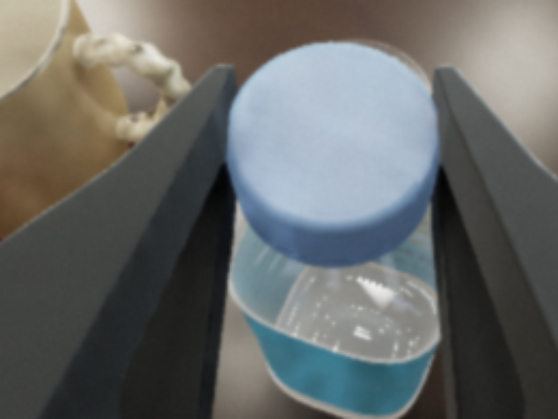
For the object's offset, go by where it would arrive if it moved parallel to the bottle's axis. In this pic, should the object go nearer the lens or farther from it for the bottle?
Farther
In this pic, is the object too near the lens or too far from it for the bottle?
Too near
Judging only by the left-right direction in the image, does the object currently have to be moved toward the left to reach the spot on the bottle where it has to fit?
No
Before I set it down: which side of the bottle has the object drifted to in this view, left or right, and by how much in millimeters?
Left, 3.9 millimeters
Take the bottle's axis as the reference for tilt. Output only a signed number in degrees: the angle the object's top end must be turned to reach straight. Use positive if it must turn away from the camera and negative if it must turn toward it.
4
